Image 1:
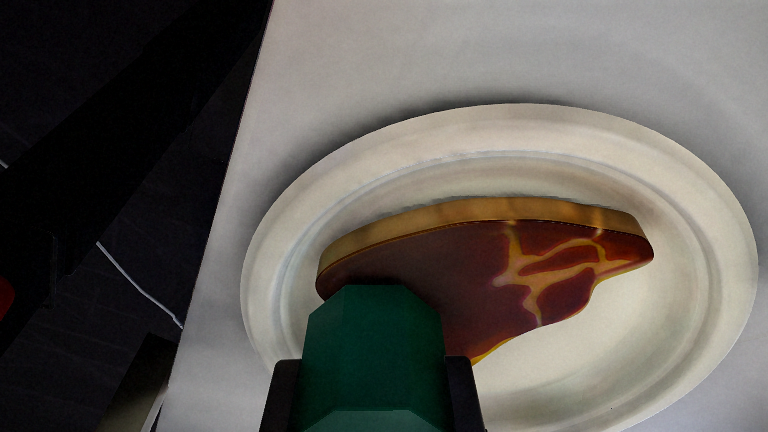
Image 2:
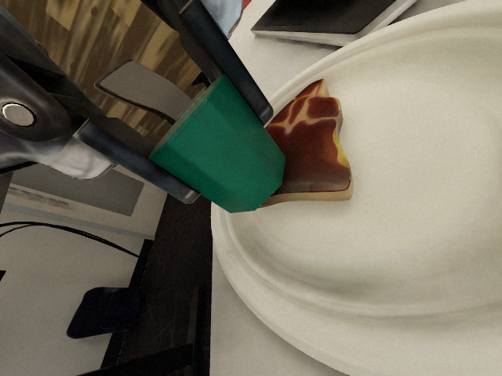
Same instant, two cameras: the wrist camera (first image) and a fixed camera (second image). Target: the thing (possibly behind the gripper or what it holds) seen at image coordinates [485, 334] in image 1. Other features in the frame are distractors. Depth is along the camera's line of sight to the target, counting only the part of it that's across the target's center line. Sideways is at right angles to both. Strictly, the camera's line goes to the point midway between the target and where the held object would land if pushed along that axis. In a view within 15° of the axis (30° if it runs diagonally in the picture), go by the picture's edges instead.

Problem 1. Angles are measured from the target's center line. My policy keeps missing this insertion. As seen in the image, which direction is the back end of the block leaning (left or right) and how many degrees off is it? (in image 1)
Right, 4 degrees

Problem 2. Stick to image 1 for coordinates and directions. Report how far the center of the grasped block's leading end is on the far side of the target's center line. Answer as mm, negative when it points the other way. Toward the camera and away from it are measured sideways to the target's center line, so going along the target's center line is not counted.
-9

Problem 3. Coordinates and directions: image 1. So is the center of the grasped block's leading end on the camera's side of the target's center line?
yes

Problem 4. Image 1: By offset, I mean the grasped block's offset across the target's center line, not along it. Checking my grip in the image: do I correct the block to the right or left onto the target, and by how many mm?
Right, 33 mm

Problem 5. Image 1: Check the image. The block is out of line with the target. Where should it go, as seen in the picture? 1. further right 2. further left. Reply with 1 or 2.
1

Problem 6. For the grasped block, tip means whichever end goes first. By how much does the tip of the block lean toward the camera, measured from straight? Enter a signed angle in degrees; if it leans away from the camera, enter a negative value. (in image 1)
-6°

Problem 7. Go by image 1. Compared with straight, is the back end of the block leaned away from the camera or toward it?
Toward the camera
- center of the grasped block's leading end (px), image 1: (374, 333)
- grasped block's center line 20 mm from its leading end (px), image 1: (374, 389)
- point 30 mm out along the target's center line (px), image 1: (498, 425)
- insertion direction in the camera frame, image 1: [0.05, -0.61, 0.79]
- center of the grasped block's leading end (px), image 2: (251, 179)
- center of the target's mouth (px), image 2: (312, 141)
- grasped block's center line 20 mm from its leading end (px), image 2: (224, 153)
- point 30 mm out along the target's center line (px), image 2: (285, 86)
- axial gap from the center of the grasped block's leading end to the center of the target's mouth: 7 mm
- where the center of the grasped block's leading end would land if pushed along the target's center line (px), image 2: (259, 185)
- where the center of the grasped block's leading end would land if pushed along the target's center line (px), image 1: (376, 315)
